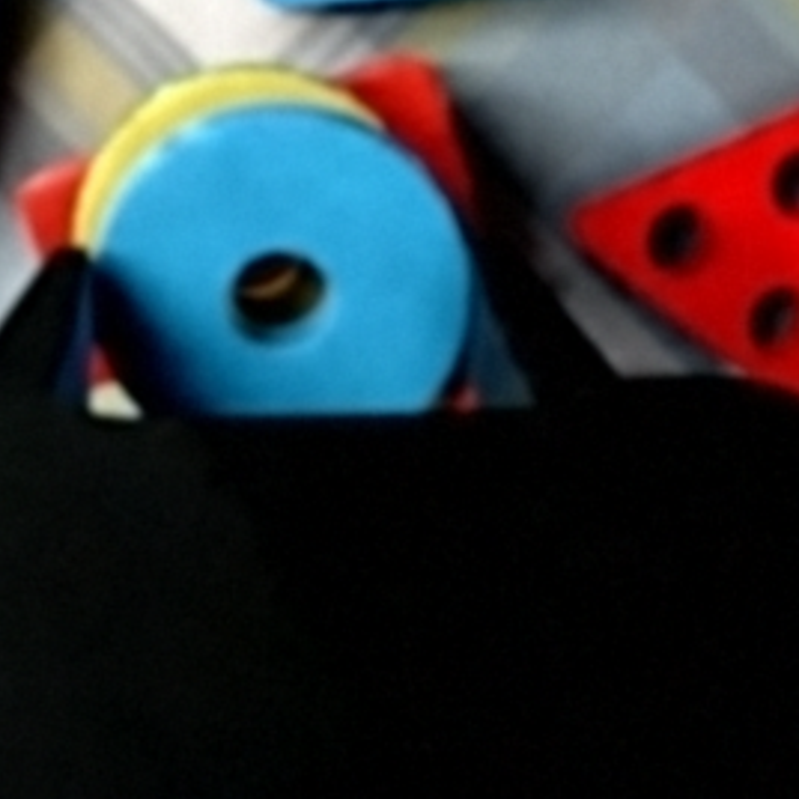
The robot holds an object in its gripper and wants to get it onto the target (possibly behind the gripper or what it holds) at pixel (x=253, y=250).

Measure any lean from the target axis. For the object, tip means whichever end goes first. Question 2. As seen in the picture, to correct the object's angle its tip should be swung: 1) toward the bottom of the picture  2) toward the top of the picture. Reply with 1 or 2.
1

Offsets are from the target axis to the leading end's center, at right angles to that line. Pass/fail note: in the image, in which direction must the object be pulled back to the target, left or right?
Left

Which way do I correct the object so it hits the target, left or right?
left

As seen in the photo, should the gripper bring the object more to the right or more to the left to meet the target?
It should bring it more to the left.

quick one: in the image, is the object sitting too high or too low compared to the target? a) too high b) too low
b
